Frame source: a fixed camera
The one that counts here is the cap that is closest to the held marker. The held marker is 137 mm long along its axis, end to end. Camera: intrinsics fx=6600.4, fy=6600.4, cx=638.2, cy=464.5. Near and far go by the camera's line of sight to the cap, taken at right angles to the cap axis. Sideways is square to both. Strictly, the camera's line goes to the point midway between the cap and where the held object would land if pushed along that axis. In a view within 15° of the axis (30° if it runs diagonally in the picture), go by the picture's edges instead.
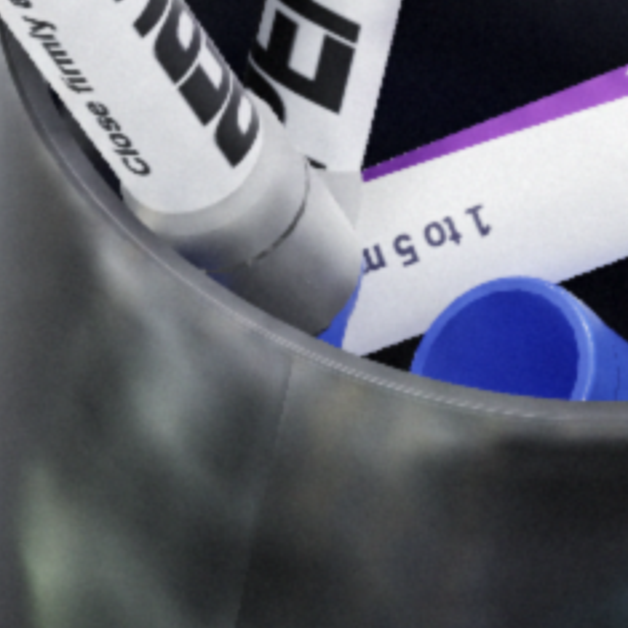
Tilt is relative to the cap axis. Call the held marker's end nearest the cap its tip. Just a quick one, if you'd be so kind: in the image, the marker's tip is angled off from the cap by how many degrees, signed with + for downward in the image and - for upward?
+12°

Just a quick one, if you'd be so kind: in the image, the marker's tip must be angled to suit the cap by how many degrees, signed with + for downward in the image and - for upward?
-12°

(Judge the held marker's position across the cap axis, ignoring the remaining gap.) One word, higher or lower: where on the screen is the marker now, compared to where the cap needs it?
lower

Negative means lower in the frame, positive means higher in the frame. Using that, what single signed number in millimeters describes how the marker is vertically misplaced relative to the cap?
-5.1 mm
